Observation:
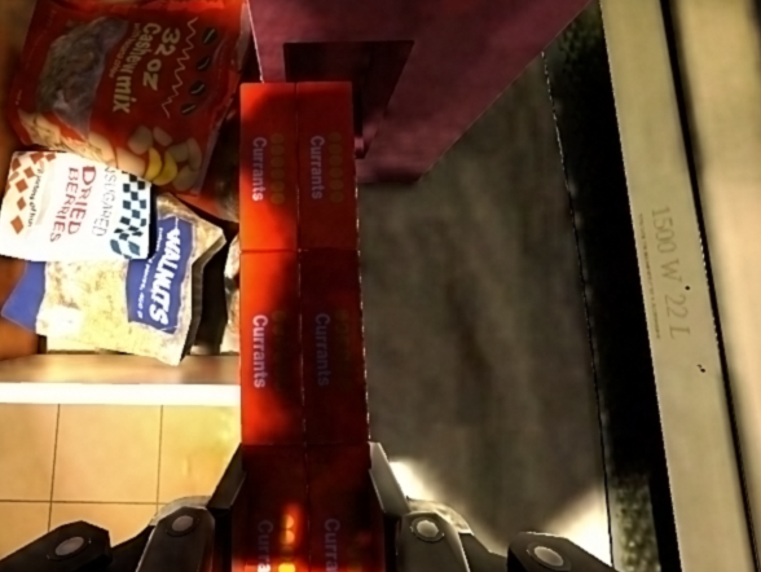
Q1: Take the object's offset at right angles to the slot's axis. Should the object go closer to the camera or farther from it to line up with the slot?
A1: Closer
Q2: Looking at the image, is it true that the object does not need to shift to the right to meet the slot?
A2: No
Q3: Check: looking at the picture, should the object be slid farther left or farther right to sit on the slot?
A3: Farther right
